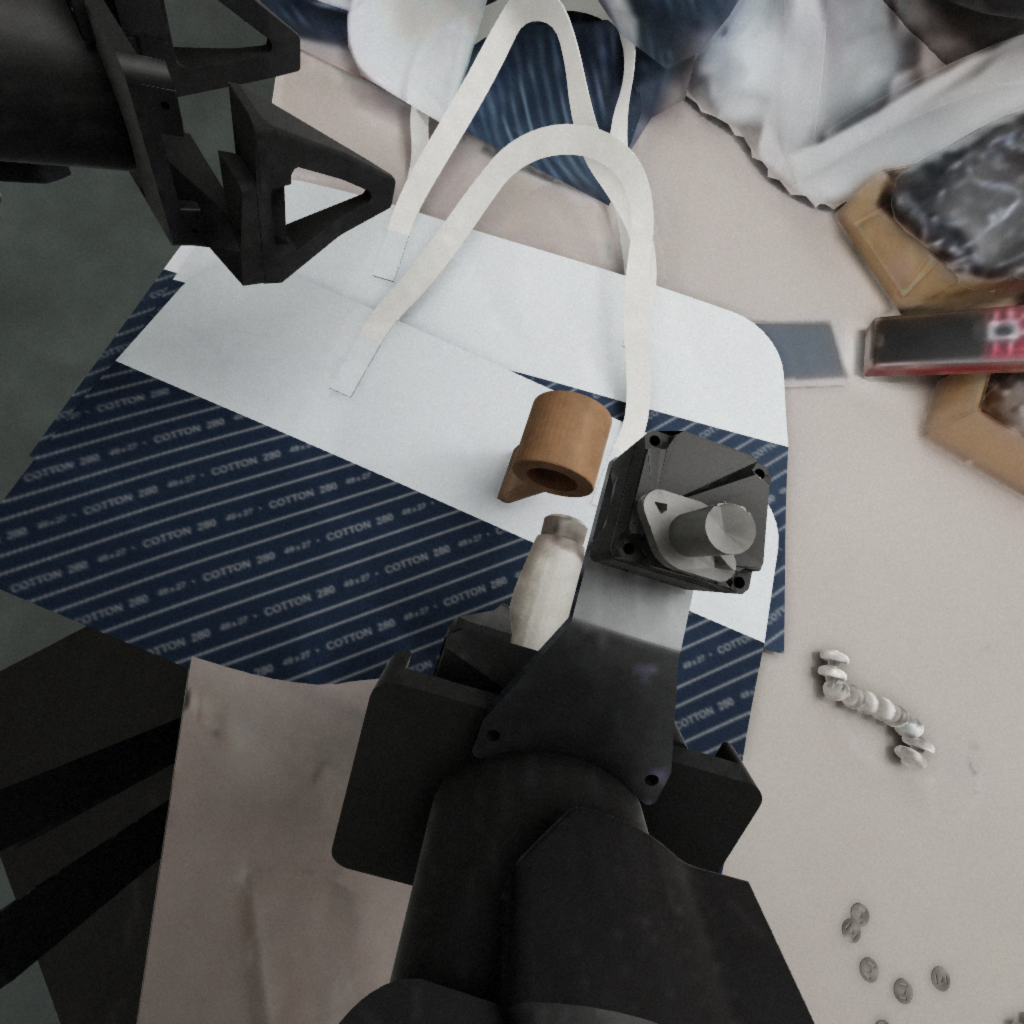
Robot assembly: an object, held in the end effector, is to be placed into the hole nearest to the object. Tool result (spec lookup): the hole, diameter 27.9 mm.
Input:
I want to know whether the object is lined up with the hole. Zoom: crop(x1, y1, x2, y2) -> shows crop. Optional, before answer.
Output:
crop(410, 400, 720, 710)
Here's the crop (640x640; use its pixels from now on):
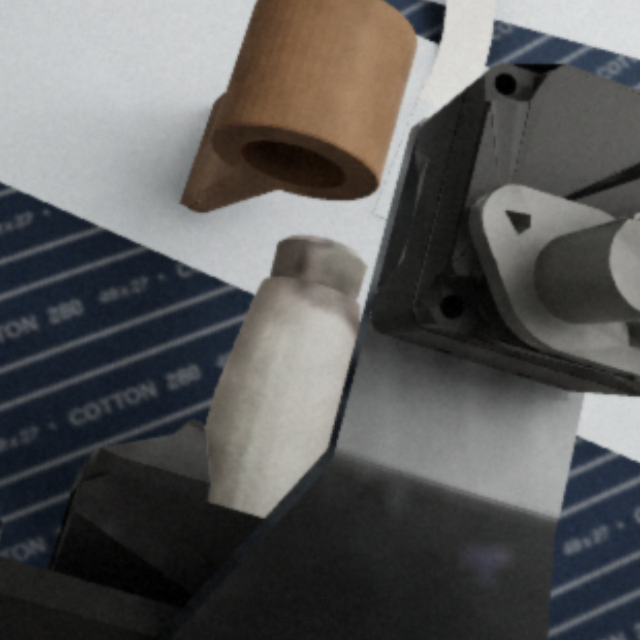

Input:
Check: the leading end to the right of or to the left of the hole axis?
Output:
Right

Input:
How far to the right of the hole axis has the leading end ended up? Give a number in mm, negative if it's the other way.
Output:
13.3

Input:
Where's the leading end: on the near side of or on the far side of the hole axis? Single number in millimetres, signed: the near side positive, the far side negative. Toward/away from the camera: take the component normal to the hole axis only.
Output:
1.9

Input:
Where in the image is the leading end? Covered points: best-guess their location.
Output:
(323, 248)

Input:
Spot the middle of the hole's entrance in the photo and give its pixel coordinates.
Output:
(292, 165)

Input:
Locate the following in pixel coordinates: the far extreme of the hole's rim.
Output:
(289, 183)

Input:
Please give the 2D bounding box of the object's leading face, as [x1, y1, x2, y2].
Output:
[282, 231, 366, 264]

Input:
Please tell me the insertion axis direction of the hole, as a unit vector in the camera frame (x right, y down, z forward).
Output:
[0.30, -0.92, 0.24]

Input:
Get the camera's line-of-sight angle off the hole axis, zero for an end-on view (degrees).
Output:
70°

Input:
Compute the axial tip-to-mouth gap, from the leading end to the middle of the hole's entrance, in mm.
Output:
19.3 mm

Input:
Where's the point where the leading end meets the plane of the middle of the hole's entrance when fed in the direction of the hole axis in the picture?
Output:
(344, 177)
